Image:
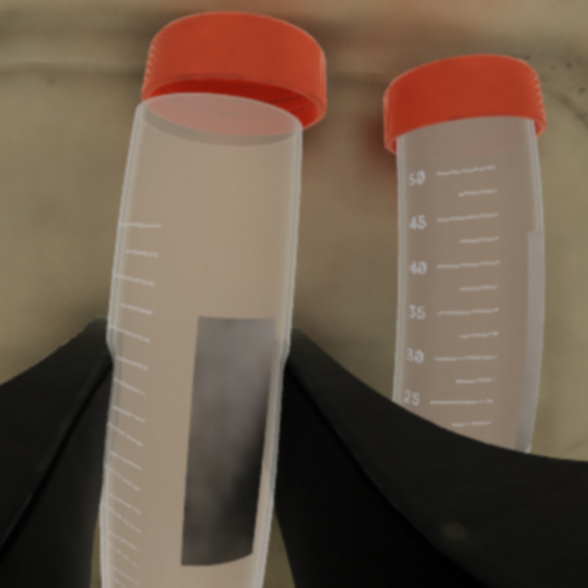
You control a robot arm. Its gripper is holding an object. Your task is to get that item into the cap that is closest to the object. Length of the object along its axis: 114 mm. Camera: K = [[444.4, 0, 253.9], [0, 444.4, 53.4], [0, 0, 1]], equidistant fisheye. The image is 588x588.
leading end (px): (218, 124)
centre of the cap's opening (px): (233, 111)
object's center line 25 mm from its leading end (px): (204, 266)
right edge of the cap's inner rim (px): (317, 117)
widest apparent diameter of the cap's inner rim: 170 px
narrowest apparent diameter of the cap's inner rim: 54 px
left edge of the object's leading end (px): (136, 115)
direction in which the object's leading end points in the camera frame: [0.07, -0.89, 0.46]
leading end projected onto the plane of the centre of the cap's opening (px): (220, 104)
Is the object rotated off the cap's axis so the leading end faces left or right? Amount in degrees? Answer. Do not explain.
1 degree right
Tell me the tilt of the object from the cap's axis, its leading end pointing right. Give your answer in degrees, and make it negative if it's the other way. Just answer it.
1
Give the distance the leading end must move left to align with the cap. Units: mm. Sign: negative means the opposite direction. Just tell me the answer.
-2
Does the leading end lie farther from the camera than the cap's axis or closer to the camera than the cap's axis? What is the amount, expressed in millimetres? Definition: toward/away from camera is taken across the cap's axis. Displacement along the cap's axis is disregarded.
3 mm closer
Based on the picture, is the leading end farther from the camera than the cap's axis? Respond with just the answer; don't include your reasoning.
no
